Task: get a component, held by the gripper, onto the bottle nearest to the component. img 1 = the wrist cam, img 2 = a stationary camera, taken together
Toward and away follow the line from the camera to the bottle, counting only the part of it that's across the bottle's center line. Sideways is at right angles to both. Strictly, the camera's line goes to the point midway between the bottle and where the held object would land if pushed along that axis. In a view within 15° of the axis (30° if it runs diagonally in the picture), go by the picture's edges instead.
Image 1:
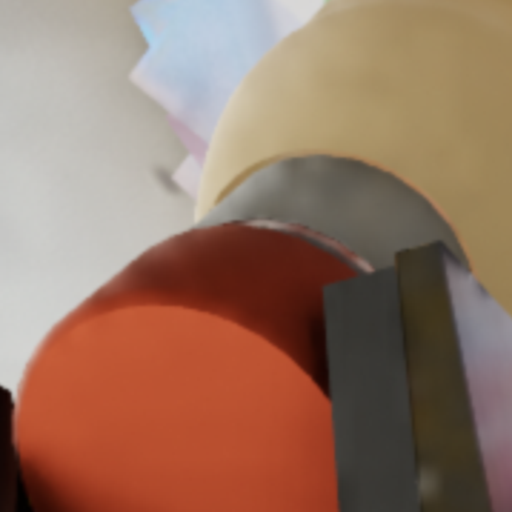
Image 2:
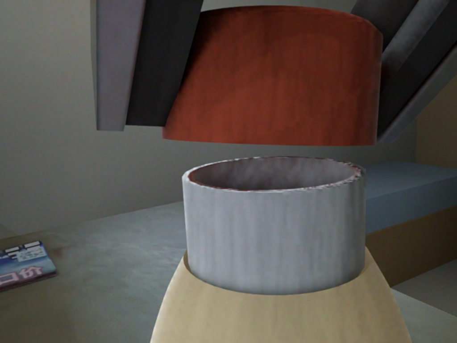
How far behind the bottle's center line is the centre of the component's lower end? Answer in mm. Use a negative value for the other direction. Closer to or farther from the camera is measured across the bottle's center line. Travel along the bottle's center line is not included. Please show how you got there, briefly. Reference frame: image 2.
Image 2: leading end at x=266, y=140, bottle at x=272, y=170
Image 1: leading end at x=250, y=394, bottle at x=281, y=355
Let g be the gap along the axis, d the offset away from image 2's camera, and s the offset to the right in image 2
s ≈ -1.0 mm
In image 2 it looks 5.9 mm out along the axis: 0.98 g + 0.19 d = 5.9
In image 1 it looks 5.6 mm out along the axis: 0.6 g - 0.69 d - 0.41 s = 5.6
Solving: g = 6.4 mm, d = -2.0 mm
Final answer: -2.0

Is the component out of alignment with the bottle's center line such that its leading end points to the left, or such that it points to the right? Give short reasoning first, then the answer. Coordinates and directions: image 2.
Leading end at x=266, y=140
20 mm back along its center line: x=270, y=33
If it were straight, that would be at x=263, y=32
The difference has a component of 7.1 px to the right
At about 5.41 px/mm, that's 7.1 / 5.41 = 1.3 mm
Its tail end leans asin(1.3 / 20) = 4° that way, so its leading end points to the left
Final answer: left

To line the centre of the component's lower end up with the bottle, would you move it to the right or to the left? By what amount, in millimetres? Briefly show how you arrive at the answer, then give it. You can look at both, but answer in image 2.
Leading end at x=266, y=140, bottle at x=272, y=170
Gap along the axis ≈ 6.4 mm
Pushed straight on, it lands at x=267, y=172
Its miss has a component of 5.1 px to the left
Scale that way ≈ 5.07 px/mm
Offset = 5.1 / 5.07 = 1.0 mm
Final answer: right, 1.0 mm

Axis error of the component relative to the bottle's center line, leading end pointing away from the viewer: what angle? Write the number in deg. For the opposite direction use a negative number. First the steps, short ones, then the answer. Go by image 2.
If it were straight, the component would be seen about 83° from end-on
It's seen about 88° from end-on
Its tail end leans 88 - 83 = 5° away from the viewer, so its leading end points toward the viewer
Final answer: -5
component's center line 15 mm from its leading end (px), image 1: x=201, y=455
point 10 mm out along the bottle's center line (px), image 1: x=246, y=397
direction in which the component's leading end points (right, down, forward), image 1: [0.36, -0.37, 0.86]
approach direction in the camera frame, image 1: [0.43, -0.43, 0.79]
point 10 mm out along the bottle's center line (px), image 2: x=271, y=120
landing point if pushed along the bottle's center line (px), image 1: x=272, y=368
